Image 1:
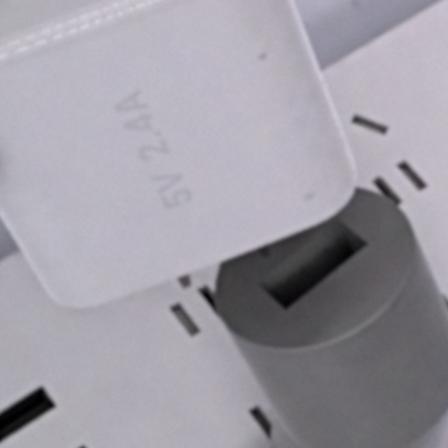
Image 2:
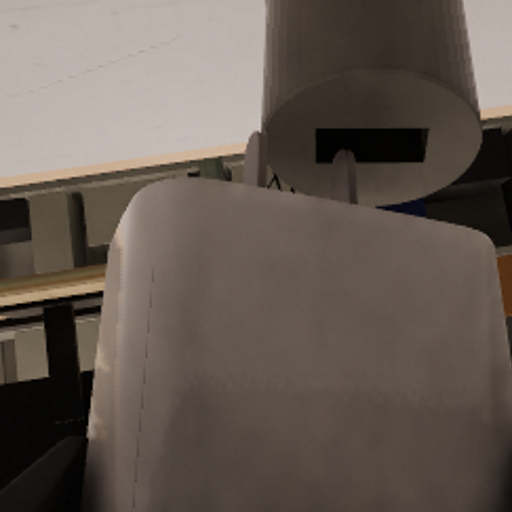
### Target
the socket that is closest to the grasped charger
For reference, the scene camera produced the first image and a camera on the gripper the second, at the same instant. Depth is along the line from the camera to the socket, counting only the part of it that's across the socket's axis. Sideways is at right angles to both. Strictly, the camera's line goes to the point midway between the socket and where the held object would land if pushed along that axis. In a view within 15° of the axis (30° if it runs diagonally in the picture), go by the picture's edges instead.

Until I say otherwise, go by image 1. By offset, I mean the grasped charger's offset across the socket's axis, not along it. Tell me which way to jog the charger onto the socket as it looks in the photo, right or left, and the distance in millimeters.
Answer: Right, 11.9 millimeters
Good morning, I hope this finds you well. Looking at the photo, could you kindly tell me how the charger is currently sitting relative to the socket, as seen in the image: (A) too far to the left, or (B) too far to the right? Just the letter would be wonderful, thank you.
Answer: A
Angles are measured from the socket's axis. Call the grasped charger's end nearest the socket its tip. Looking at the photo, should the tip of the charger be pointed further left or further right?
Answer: It should be pointed further right.
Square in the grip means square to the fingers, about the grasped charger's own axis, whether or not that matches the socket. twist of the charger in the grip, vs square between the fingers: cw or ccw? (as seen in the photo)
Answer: cw
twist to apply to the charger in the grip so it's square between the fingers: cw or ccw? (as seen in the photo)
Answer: ccw
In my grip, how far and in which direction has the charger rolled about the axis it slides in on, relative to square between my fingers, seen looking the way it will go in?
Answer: 22° clockwise
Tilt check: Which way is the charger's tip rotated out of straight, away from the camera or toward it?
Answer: The tip is rotated 4° away from the camera.
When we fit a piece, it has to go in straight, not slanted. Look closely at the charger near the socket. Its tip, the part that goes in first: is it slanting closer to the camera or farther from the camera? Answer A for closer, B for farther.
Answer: B
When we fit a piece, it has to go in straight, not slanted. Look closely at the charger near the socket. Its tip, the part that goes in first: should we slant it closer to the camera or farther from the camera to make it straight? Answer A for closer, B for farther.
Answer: A
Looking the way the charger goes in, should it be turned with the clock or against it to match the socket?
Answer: Against it
